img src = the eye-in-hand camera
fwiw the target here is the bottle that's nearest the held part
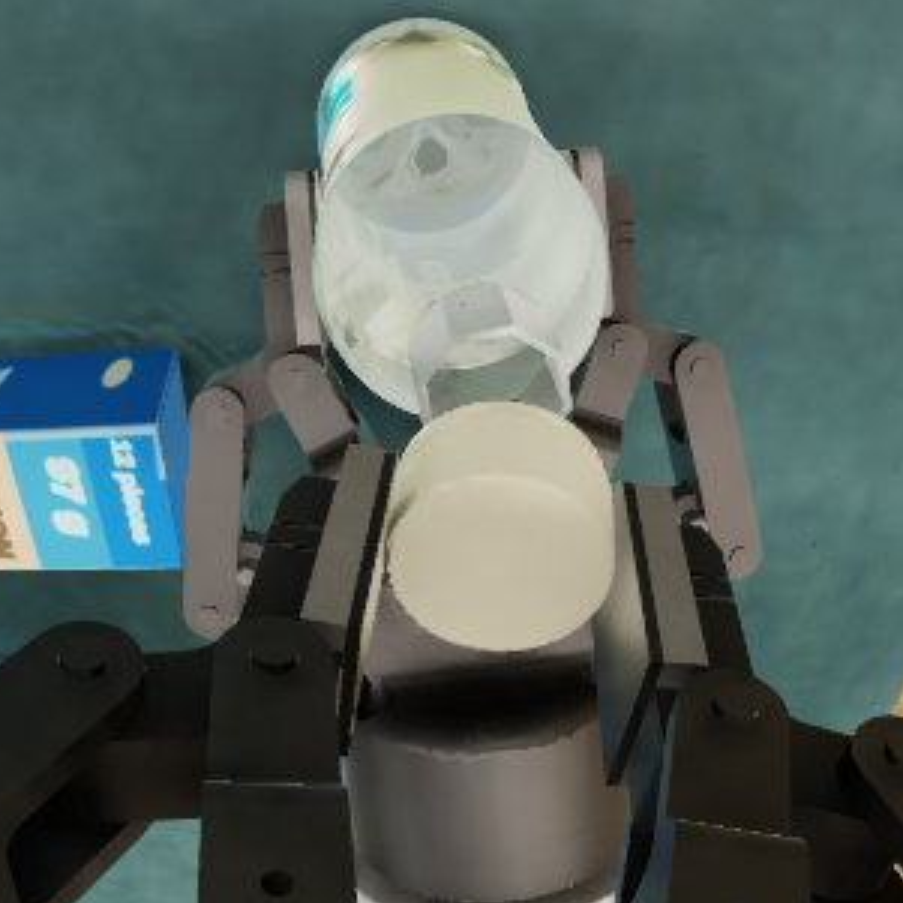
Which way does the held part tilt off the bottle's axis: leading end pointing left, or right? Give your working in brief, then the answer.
Leading end at (501, 489)
10 mm back along its center line: (499, 531)
If it were straight, that would be at (511, 531)
The difference has a component of 11.9 px left
At about 7.42 px/mm, that's 11.9 / 7.42 = 1.6 mm
Its rear end leans asin(1.6 / 10) = 9° that way, so its leading end points right
Answer: right

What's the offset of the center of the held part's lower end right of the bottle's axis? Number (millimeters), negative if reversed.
-2.6

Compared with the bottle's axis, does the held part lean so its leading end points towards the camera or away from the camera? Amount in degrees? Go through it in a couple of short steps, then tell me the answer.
If it were straight, the held part would be seen about 37° from end-on
It's seen about 35° from end-on
Its rear end leans 37 - 35 = 2° towards the camera, so its leading end points away from the camera
Answer: 2° away
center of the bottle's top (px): (494, 397)
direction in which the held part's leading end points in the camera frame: [0.04, -0.35, 0.94]
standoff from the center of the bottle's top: 18.9 mm
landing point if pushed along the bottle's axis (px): (483, 419)
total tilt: 10°
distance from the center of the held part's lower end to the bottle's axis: 4.3 mm
